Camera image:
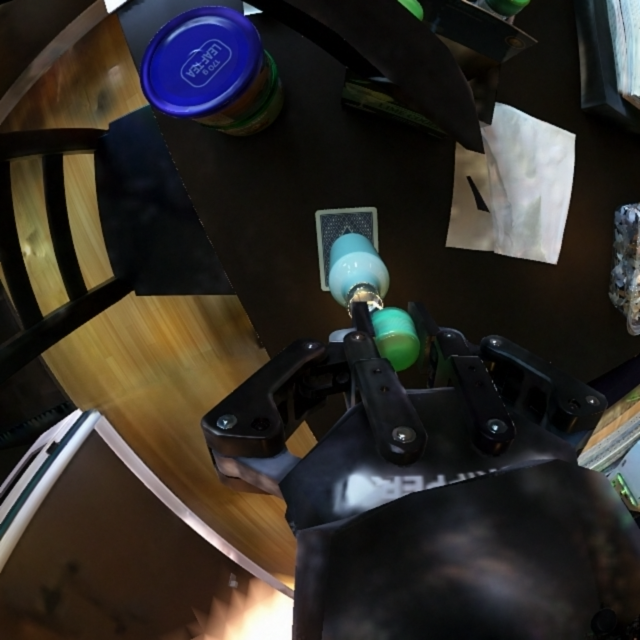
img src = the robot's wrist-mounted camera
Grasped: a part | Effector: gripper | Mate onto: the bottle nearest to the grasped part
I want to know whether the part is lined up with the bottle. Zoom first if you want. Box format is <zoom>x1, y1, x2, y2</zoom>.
<zoom>330, 250, 450, 370</zoom>
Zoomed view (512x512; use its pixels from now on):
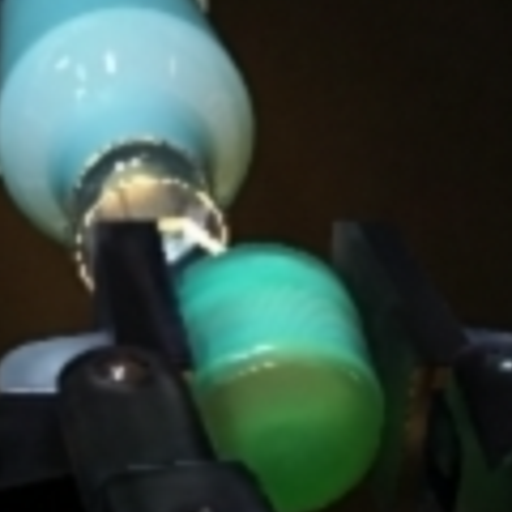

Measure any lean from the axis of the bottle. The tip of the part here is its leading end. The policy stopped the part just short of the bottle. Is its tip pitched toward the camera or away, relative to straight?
Its tip is pitched toward the camera.

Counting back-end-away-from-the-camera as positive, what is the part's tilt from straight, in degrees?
8 degrees

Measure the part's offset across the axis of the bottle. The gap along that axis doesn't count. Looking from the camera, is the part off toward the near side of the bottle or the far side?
Near side
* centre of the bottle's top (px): [161, 285]
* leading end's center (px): [250, 335]
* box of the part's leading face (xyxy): [144, 242, 354, 421]
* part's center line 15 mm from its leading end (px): [271, 410]
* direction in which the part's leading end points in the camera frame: [0.02, -0.53, 0.85]
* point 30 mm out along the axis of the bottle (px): [185, 388]
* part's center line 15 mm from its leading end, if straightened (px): [271, 395]
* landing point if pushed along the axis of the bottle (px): [220, 248]
